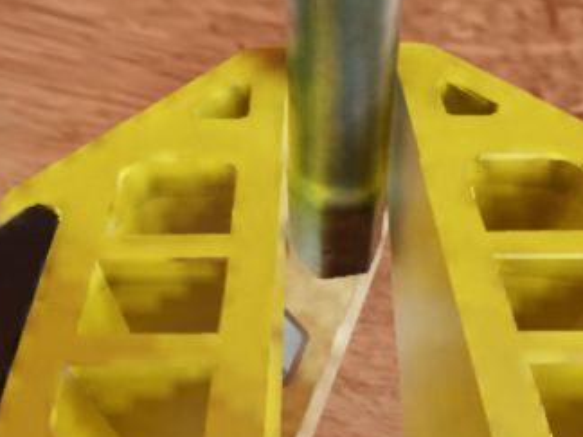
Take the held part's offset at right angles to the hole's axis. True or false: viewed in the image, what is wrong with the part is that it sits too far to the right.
True
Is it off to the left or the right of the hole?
right
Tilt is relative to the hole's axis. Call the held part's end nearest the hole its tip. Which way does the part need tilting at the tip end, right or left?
Left
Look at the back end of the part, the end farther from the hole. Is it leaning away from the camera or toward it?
Toward it
